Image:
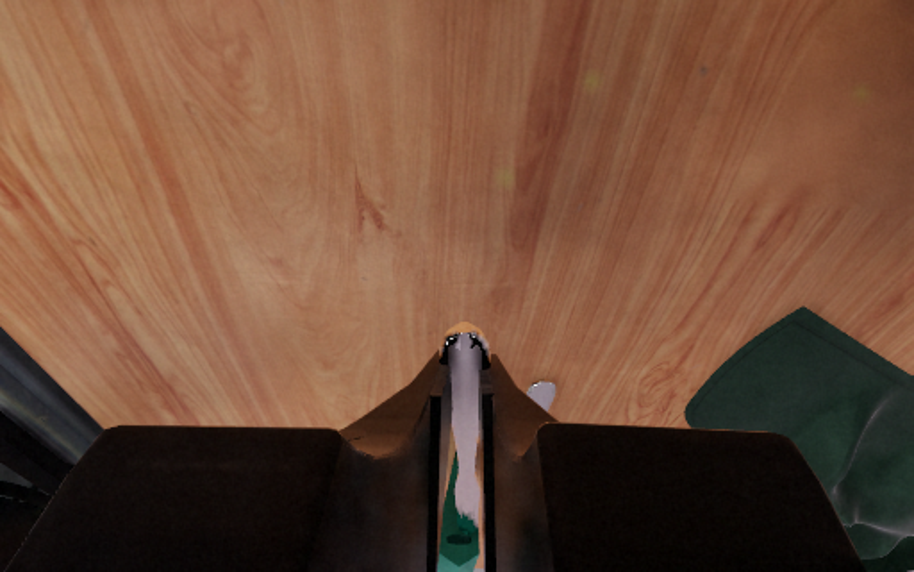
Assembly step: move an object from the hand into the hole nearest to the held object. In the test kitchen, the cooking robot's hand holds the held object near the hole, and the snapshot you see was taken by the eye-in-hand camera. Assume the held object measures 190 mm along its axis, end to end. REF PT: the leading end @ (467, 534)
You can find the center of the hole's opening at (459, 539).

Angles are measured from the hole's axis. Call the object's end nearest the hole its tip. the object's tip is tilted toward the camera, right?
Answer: no
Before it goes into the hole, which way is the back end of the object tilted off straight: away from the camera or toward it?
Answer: The back end is tilted 3° toward the camera.
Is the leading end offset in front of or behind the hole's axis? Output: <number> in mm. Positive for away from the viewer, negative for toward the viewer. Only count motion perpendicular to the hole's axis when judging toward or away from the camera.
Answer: +3.4
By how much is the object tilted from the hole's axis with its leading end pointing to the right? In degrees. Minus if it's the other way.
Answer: +5
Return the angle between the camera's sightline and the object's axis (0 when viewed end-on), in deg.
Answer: 15
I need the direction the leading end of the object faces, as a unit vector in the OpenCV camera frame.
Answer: [0.02, 0.70, 0.71]
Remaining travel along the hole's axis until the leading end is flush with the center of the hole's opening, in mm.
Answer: Hard to tell from this far: probably 0 to 23 mm. A closer look would settle it.
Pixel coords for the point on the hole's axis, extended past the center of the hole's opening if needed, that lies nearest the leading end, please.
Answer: (459, 537)
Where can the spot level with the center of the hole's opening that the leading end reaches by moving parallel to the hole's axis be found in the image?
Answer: (467, 535)
